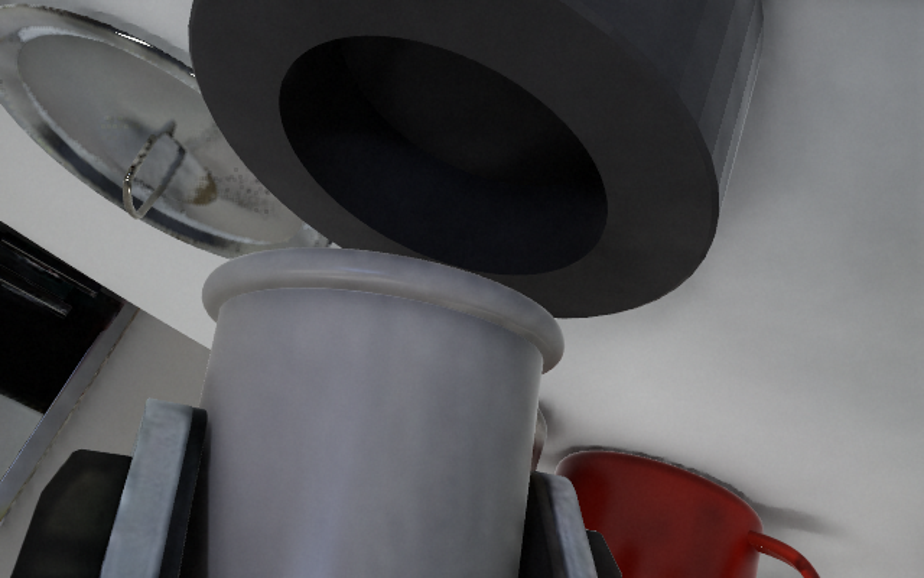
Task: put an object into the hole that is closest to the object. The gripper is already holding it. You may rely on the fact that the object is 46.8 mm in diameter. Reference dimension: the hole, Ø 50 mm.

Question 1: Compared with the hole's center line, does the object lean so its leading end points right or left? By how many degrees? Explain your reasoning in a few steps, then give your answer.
Leading end at (388, 313)
30 mm back along its center line: (348, 551)
If it were straight, that would be at (284, 532)
The difference has a component of 67.2 px right
At about 8.55 px/mm, that's 67.2 / 8.55 = 7.9 mm
Its back end leans asin(7.9 / 30) = 15° that way, so its leading end points left
Answer: 15 deg left
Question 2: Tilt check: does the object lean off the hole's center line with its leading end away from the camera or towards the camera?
Towards
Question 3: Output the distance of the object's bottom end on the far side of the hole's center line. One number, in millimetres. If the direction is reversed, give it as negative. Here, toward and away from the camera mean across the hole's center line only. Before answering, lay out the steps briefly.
Leading end at (388, 313), hole at (437, 175)
Gap along the axis ≈ 22.3 mm
Pushed straight in, it lands at (449, 184)
Its miss has a component of 2.2 px away from the camera
Scale that way ≈ 3.77 px/mm
Offset = 2.2 / 3.77 = 0.6 mm
Answer: 0.6
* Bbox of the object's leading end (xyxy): [209, 239, 563, 361]
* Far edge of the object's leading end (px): (365, 352)
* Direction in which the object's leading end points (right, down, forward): [0.12, -0.93, 0.34]
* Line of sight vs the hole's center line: 57 deg
